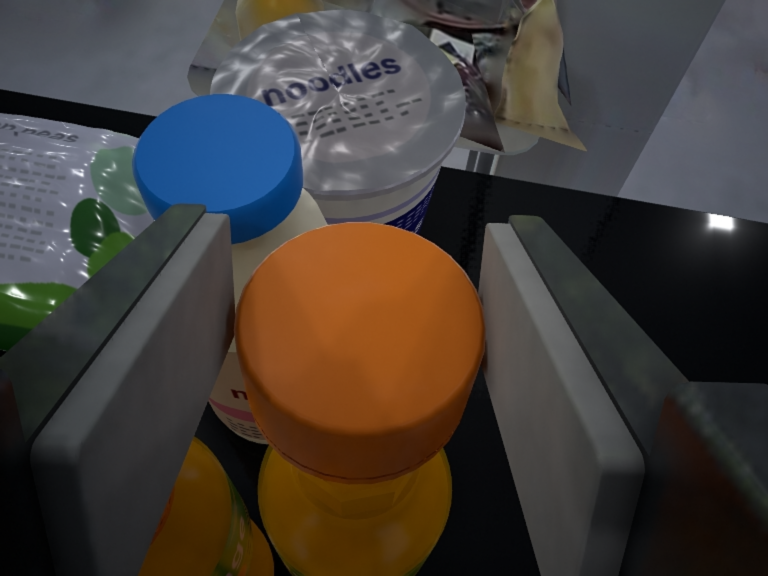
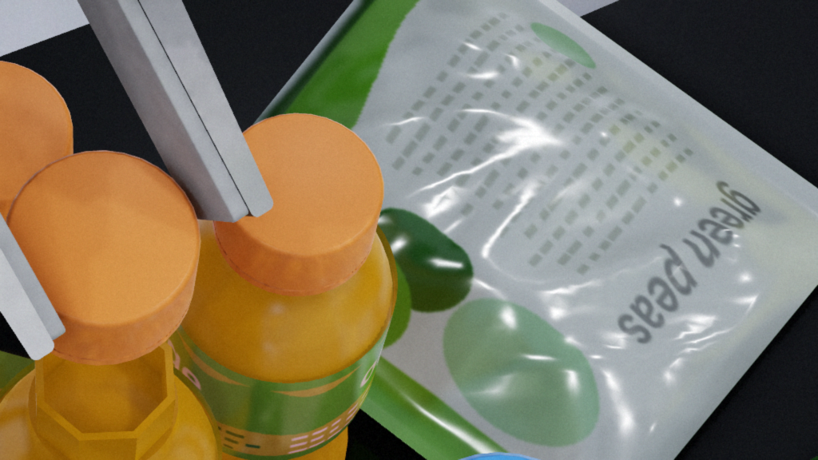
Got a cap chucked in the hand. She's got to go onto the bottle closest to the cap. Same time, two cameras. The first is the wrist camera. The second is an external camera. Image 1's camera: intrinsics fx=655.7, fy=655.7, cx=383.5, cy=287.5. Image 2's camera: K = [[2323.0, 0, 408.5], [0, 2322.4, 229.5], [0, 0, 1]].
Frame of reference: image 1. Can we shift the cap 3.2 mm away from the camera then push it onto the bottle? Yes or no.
No. Swing the cap's top 3 degrees towards the camera, pivoting on its lower end. Then make that move, and slide it straight on.
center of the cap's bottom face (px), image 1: (358, 376)
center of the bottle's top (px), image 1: (356, 432)
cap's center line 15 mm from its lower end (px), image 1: (361, 325)
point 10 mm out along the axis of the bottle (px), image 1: (357, 415)
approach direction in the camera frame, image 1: [-0.04, 0.51, 0.86]
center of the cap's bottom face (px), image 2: (98, 277)
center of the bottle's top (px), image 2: (105, 375)
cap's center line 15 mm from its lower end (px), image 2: (102, 241)
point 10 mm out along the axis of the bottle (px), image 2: (106, 353)
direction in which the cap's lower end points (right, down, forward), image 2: [-0.16, 0.41, 0.90]
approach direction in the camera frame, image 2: [-0.14, 0.46, 0.88]
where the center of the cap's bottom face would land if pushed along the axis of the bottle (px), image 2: (94, 363)
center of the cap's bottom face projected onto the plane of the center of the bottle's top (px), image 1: (356, 448)
